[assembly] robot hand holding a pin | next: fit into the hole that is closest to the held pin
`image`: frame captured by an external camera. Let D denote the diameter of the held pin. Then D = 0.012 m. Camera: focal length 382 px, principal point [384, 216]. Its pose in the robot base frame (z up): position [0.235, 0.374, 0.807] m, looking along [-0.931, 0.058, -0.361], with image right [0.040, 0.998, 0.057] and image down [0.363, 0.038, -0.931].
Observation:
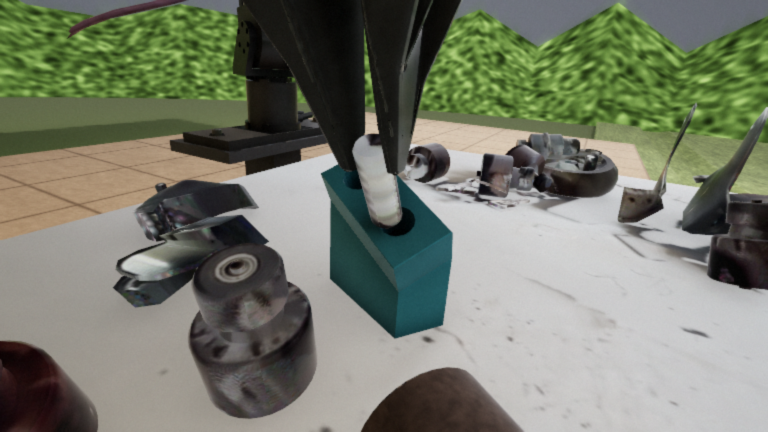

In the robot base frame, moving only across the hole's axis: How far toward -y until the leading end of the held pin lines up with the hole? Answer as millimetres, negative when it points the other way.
-3.6
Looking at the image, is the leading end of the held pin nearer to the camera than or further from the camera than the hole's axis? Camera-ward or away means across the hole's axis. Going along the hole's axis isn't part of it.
Further
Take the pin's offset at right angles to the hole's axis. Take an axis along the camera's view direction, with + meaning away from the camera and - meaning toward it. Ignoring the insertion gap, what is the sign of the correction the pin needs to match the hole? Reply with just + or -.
-
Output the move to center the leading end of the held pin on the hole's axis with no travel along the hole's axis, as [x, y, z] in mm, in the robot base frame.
[1.4, 3.6, 0.0]
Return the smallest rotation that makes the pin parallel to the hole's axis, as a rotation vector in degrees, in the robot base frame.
[-1, -1, 0]
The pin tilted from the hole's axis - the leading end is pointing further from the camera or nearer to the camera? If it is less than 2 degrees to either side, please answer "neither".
neither
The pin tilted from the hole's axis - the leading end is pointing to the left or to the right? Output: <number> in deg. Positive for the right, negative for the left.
1
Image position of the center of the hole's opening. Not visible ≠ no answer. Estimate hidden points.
[396, 220]
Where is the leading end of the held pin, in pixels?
[386, 217]
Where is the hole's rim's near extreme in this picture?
[399, 236]
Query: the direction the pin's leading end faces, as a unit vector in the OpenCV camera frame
[0.14, 0.59, 0.80]
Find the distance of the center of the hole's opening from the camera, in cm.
14.6 cm
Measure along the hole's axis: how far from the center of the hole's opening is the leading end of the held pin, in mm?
1.1 mm
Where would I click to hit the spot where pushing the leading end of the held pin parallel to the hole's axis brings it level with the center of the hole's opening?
[387, 219]
